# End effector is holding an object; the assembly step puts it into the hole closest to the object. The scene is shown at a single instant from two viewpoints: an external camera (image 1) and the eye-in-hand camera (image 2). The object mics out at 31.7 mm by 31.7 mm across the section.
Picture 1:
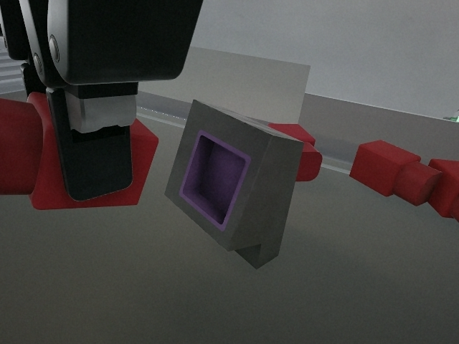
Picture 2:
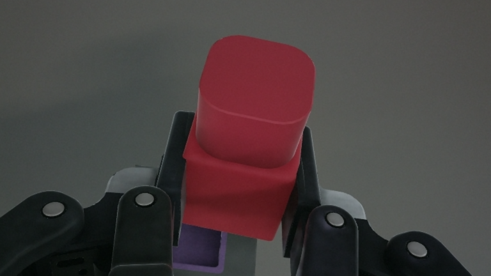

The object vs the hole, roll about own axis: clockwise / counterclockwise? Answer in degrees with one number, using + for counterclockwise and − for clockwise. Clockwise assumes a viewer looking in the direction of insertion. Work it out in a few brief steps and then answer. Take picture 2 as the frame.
Across its leading end, its midline runs from (190,182) to (278,200)
Matched to the hole, that would run from (189,185) to (279,197)
So it's rolled about 5° clockwise
Final answer: -5

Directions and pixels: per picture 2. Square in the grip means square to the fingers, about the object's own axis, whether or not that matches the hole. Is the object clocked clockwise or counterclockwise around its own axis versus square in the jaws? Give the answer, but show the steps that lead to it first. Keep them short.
Across its leading end, its midline runs from (190,182) to (278,200)
Square in the fingers, that would run from (189,186) to (279,196)
So it's rolled about 6° clockwise
Final answer: Clockwise

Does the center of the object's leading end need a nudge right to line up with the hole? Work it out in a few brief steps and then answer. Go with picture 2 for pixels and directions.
Leading end at (234,191), hole at (182,223)
Gap along the axis ≈ 32.7 mm
Pushed straight in, it lands at (226,231)
Its miss has a component of 45.3 px right
Scale that way ≈ 2.47 px/mm
Offset = 45.3 / 2.47 = 18.3 mm
Final answer: No

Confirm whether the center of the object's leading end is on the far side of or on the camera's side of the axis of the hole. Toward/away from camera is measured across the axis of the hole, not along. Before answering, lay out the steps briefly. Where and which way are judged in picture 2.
Picture 2: leading end at (234,191), hole at (182,223)
Picture 1: leading end at (131,156), hole at (210,178)
Let g be the gap along the axis, d the offset away from picture 2's camera, and s the offset to the right in picture 2
s ≈ 18.4 mm
In picture 2 it looks 10.7 mm out along the axis: 0.43 g + 0.9 d - 0.1 s = 10.7
In picture 1 it looks 34.9 mm out along the axis: 0.72 g + 0.26 d + 0.64 s = 34.9
Solving: g = 32.7 mm, d = -1.7 mm
Final answer: Camera's side
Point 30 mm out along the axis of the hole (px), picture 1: (157,176)
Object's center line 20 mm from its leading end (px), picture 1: (84,152)
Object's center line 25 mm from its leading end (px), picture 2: (243,150)
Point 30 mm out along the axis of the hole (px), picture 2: (182,186)
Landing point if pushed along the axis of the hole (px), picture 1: (189,160)

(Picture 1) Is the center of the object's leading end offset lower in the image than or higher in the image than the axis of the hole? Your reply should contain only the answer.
Higher

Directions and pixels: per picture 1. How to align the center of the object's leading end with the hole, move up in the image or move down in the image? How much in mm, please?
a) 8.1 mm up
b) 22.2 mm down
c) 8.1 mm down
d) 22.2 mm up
c
